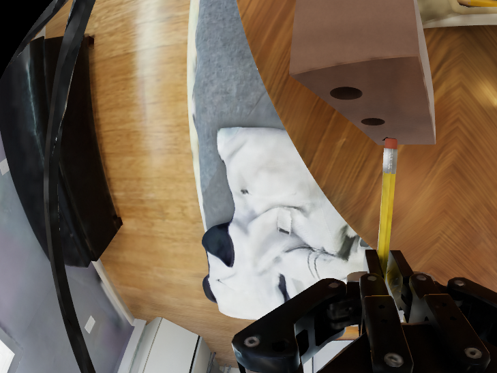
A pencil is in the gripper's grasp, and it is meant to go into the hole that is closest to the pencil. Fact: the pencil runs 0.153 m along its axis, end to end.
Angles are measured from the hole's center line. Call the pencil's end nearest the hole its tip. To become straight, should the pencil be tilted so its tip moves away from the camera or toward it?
It should be tilted so its tip moves away from the camera.
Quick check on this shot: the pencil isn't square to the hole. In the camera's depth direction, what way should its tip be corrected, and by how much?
Away from the camera, 17°
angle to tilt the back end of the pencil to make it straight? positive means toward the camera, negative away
+17°
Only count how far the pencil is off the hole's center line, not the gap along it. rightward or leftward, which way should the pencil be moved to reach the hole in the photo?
leftward
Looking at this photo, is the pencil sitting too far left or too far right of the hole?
It's sitting too far right.
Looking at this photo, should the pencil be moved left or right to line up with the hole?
It should be moved left.
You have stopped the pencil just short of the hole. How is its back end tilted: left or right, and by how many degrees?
Left, 3°
